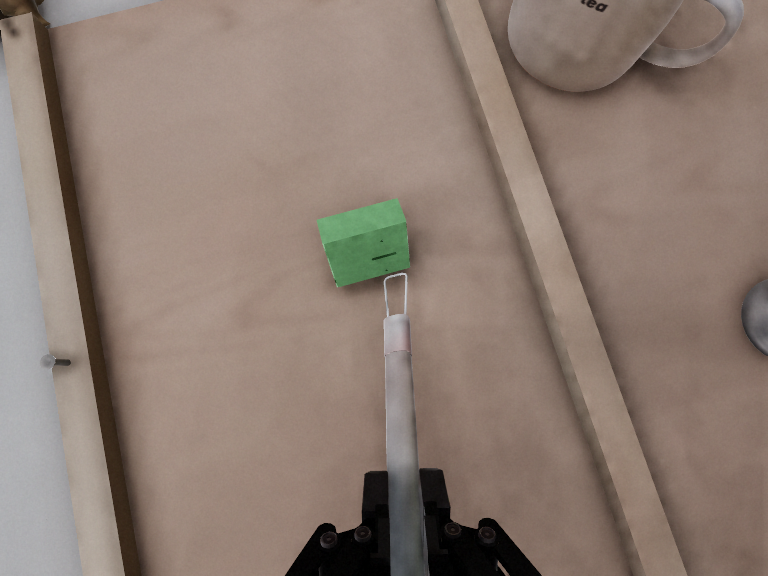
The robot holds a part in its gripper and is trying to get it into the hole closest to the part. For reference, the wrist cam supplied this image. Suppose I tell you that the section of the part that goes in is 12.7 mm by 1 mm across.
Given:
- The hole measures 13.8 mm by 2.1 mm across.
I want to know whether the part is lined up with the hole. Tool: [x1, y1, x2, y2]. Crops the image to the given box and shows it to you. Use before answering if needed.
[350, 240, 470, 360]
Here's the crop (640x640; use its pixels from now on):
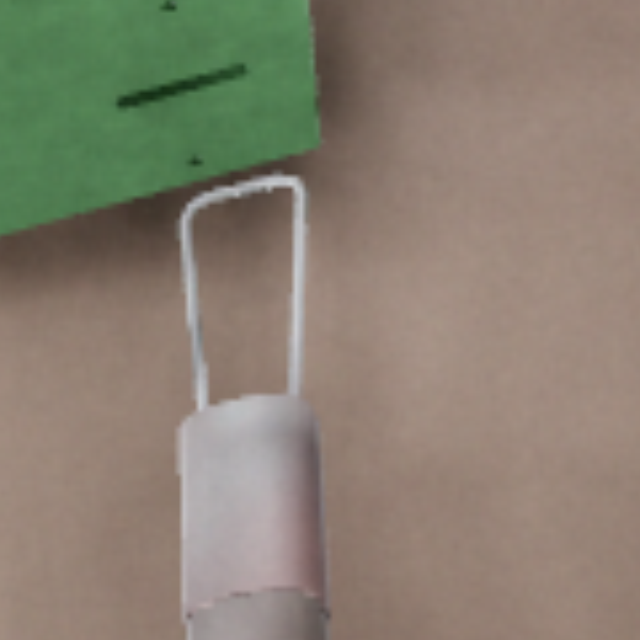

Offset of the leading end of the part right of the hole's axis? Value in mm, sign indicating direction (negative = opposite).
2.3

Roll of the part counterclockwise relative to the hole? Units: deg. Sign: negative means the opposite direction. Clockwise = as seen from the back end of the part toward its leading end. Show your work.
Across its leading end, its midline runs from x=186, y=198 to x=298, y=170
Matched to the hole, that would run from x=183, y=189 to x=300, y=179
So it's rolled about 14° counterclockwise
Answer: 14

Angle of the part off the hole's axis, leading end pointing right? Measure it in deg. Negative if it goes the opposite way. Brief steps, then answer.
Leading end at x=242, y=184
30 mm back along its center line: x=253, y=442
If it were straight, that would be at x=333, y=452
The difference has a component of 73.0 px left
At about 11.39 px/mm, that's 73.0 / 11.39 = 6.4 mm
Its back end leans asin(6.4 / 30) = 12° that way, so its leading end points right
Answer: 12

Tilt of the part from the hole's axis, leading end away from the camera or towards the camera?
away
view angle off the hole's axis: 54°
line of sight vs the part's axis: 48°
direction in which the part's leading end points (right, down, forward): [-0.02, -0.77, 0.64]
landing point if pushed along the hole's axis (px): x=202, y=68
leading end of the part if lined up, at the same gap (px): x=222, y=202
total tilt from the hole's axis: 15°
